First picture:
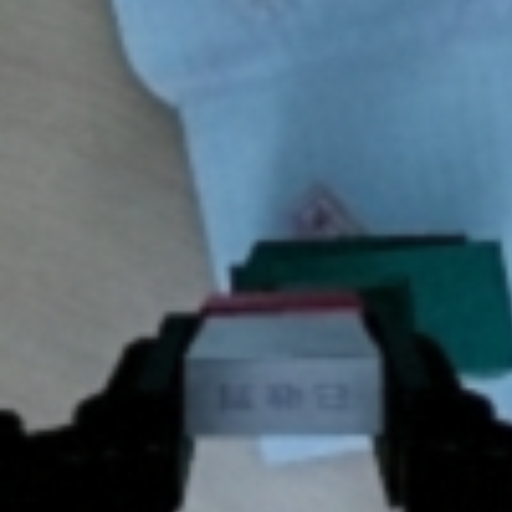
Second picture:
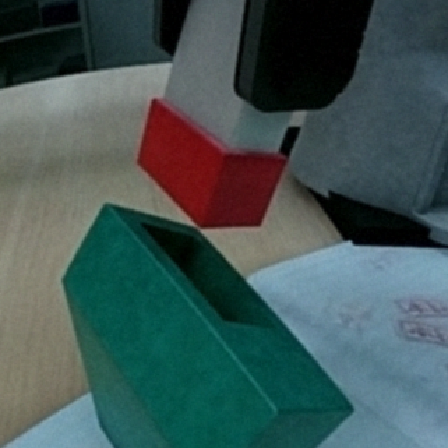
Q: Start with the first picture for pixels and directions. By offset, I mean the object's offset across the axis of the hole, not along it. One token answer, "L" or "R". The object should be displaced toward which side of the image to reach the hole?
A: R

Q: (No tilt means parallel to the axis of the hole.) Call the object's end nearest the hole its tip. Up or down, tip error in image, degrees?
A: Up 21.0°

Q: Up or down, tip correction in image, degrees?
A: Down 21.0°

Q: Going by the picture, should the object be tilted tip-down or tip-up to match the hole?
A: tip-down

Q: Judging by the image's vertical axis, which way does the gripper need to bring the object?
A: Up

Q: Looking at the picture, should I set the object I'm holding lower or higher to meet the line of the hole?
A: higher

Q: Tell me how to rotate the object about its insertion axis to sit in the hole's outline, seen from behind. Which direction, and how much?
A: Counterclockwise, 4.8 degrees

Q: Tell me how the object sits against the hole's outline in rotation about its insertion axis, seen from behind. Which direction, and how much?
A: Clockwise, 4.8 degrees
